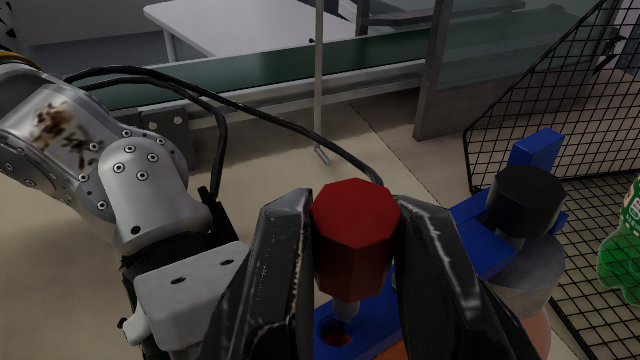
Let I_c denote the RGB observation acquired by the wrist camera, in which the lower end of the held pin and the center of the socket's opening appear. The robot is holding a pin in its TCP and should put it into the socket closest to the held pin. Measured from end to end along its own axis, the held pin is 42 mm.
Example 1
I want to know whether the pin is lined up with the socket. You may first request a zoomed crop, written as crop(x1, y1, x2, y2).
crop(250, 170, 440, 360)
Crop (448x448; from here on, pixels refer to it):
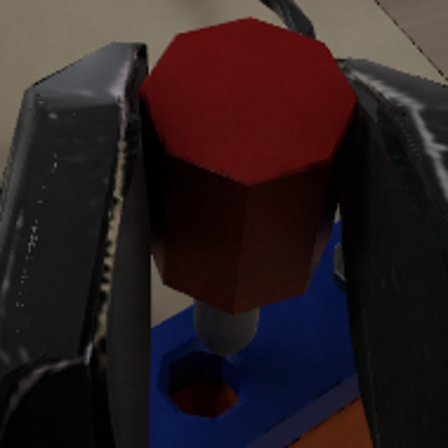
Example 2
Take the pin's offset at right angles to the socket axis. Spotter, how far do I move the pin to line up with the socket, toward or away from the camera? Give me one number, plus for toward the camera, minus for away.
+2.0 mm
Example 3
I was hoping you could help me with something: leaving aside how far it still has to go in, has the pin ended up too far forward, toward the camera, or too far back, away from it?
back
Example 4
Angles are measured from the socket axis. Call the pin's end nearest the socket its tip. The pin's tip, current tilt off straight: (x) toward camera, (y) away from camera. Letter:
y
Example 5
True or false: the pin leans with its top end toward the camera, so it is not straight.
True
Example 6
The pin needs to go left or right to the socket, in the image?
Left
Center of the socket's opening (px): (203, 378)
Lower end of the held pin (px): (223, 340)
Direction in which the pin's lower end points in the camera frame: [-0.01, 0.70, 0.72]
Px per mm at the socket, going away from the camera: 7.8
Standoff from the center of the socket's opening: 4.6 mm
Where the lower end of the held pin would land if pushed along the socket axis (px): (221, 364)
